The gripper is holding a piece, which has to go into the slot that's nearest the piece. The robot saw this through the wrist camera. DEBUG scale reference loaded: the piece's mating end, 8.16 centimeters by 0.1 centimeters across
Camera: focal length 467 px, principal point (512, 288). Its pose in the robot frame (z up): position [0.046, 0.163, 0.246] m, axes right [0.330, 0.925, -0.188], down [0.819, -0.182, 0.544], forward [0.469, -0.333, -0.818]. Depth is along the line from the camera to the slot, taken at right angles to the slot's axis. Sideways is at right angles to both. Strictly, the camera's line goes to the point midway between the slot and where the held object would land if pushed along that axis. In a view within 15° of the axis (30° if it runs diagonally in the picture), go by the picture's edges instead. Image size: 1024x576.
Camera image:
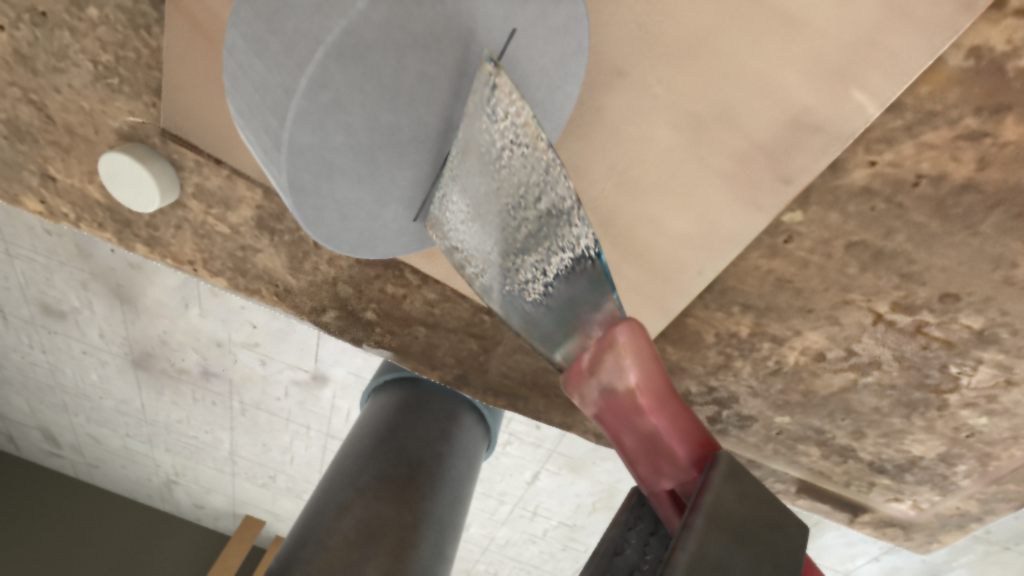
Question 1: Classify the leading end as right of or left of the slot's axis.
Left
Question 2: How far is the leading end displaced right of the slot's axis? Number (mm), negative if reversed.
-5.8
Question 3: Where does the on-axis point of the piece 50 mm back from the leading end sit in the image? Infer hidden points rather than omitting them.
(525, 257)
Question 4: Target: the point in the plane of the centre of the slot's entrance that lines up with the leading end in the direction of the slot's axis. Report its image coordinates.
(445, 147)
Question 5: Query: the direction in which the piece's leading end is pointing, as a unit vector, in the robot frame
[-0.66, -0.46, -0.59]
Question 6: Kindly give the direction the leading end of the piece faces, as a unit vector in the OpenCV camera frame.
[-0.54, -0.78, 0.32]
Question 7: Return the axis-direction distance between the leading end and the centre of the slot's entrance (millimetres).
3.1 mm
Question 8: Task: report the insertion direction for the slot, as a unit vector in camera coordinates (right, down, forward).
[-0.60, -0.73, 0.33]
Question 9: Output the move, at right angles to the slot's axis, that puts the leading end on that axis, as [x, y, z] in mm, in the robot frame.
[-1.4, 4.8, -3.1]
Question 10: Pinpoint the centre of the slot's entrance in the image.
(458, 137)
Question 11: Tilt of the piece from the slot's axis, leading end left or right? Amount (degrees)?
Right, 4.8°
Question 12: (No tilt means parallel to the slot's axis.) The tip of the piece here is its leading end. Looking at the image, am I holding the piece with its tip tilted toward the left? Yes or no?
No
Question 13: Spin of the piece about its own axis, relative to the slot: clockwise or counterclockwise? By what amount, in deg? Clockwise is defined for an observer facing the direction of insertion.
Counterclockwise, 14.4°
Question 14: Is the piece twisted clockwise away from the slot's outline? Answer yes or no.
No
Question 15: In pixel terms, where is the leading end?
(450, 153)
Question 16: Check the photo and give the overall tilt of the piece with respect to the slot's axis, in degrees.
4.9°
